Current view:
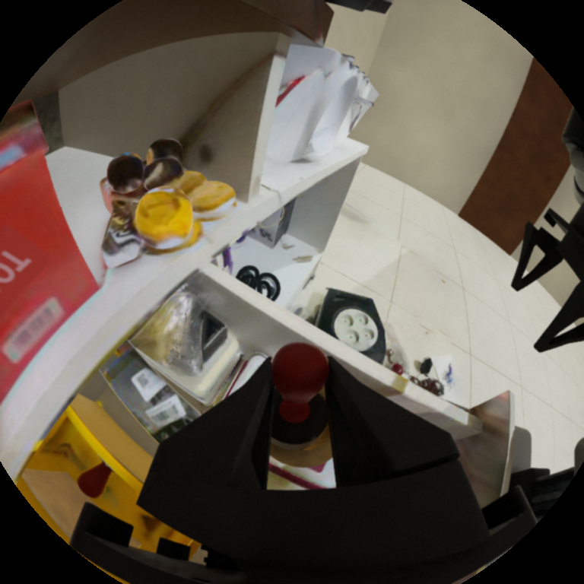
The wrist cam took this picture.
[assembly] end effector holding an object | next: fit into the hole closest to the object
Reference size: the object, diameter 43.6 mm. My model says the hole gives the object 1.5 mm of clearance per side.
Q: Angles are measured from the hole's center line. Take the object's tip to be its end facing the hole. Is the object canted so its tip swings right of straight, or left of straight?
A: Right
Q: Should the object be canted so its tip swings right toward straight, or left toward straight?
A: Left
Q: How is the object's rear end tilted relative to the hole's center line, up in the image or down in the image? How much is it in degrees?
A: Up, 14°
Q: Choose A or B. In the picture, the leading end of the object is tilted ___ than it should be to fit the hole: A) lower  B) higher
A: A
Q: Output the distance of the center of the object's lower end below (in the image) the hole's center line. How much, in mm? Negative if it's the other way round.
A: +2.5
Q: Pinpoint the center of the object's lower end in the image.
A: (293, 419)
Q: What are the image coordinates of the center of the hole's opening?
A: (304, 418)
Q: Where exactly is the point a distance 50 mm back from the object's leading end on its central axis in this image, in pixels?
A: (298, 380)
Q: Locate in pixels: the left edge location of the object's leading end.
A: (260, 420)
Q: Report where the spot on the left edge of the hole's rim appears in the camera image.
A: (271, 417)
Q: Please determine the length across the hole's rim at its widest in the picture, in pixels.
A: 64 px
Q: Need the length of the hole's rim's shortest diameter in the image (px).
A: 61 px
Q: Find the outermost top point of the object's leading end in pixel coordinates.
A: (292, 392)
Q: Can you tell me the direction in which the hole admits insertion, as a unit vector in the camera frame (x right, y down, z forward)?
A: [-0.21, 0.63, 0.74]
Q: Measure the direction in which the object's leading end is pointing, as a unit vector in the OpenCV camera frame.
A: [-0.05, 0.82, 0.58]
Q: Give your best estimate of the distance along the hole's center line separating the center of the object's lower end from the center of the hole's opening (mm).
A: 8.9 mm
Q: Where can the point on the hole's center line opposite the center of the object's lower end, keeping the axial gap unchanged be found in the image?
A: (307, 416)
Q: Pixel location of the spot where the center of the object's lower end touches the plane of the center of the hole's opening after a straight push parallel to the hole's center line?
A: (290, 421)
